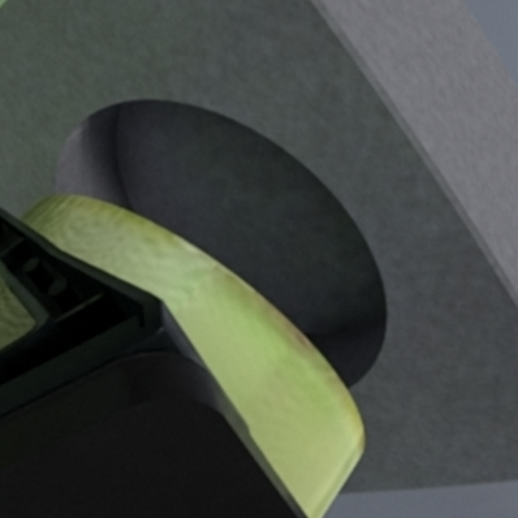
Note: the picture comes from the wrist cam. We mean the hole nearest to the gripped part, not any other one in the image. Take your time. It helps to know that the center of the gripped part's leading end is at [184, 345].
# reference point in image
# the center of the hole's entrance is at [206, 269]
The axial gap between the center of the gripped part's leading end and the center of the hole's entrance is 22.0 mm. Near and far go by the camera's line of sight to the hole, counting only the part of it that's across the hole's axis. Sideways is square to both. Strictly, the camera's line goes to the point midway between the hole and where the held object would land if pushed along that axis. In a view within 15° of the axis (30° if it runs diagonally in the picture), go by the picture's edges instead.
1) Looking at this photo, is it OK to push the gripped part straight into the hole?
Not yet. Swing the gripped part's tail end 13 deg nearer to the camera, pivoting on its leading end. Shift the gripped part 6.6 mm to the left and 4.2 mm further from the camera. Then push it straight in.

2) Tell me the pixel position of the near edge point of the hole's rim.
[291, 154]

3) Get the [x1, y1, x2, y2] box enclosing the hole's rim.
[56, 100, 387, 401]

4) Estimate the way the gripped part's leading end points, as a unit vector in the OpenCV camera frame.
[0.58, -0.66, 0.48]

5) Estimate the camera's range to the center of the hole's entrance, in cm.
17.3 cm

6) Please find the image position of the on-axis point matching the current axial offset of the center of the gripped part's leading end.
[152, 333]

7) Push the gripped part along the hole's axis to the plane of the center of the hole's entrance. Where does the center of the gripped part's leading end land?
[236, 278]
